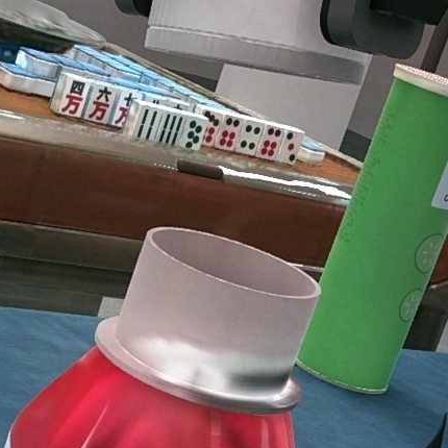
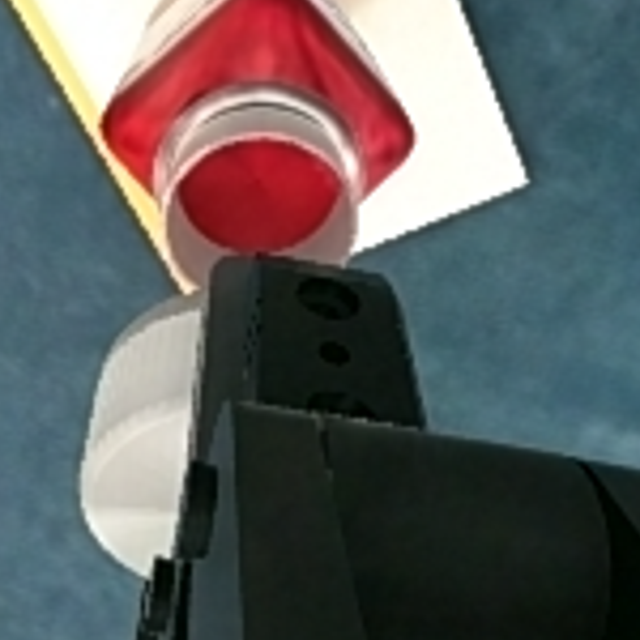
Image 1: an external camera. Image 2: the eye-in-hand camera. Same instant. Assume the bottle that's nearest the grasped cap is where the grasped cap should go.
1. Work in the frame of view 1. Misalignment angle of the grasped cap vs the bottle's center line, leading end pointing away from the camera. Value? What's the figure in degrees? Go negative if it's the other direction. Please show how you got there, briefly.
If it were straight, the grasped cap would be seen about 85° from end-on
It's seen about 91° from end-on
Its rear end leans 91 - 85 = 6° away from the camera, so its leading end points toward the camera
=> -6
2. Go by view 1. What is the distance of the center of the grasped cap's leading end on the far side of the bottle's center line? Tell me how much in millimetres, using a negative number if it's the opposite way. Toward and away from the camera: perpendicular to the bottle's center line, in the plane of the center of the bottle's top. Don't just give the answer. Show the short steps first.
View 1: leading end at x=252, y=67, bottle at x=234, y=260
View 2: leading end at x=246, y=394, bottle at x=259, y=226
Let g be the gap along the axis, d the offset away from view 1's camera, and s the offset to the right in view 1
s ≈ -8.4 mm
In view 1 it looks 34.7 mm out along the axis: 0.98 g + 0.21 d = 34.7
In view 2 it looks -3.2 mm across the axis (right is positive): -0.92 d - 0.38 s = -3.2
Solving: g = 33.9 mm, d = 6.9 mm
=> 6.9
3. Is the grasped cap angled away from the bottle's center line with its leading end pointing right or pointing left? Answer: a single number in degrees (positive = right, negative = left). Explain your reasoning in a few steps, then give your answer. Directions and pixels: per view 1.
Leading end at x=252, y=67
10 mm back along its center line: x=262, y=12
If it were straight, that would be at x=270, y=14
The difference has a component of 8.2 px left
At about 5.48 px/mm, that's 8.2 / 5.48 = 1.5 mm
Its rear end leans asin(1.5 / 10) = 9° that way, so its leading end points right
=> 9
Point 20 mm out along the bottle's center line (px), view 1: x=269, y=158
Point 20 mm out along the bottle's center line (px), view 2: x=262, y=281
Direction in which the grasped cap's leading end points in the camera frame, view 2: [0.04, -0.56, 0.83]
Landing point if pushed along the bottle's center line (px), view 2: x=244, y=280
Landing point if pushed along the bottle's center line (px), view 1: x=194, y=238
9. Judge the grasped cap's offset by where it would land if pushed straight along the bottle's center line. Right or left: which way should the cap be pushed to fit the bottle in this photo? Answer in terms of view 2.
It should be pushed to the right.
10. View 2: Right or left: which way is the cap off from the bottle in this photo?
It's off to the left.
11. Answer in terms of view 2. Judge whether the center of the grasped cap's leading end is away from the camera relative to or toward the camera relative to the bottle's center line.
Away
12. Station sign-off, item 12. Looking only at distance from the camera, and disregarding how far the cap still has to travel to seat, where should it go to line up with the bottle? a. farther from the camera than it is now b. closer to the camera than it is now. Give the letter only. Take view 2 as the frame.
b
